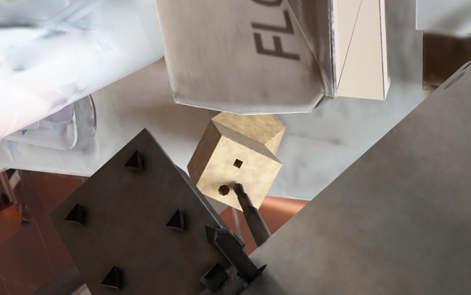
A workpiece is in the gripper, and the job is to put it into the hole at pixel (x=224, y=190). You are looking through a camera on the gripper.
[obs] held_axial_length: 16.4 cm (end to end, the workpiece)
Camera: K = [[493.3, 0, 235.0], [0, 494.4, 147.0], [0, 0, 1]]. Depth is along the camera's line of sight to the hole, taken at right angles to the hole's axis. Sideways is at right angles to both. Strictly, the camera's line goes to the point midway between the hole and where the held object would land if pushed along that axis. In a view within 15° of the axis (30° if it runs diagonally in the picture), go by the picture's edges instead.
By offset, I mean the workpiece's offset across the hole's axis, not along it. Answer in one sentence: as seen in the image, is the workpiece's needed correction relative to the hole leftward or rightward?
Its needed correction is leftward.
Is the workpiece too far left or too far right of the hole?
right
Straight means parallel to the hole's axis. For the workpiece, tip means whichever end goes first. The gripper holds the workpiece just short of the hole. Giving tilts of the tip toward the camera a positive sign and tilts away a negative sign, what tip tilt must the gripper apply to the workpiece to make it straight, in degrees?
+2°
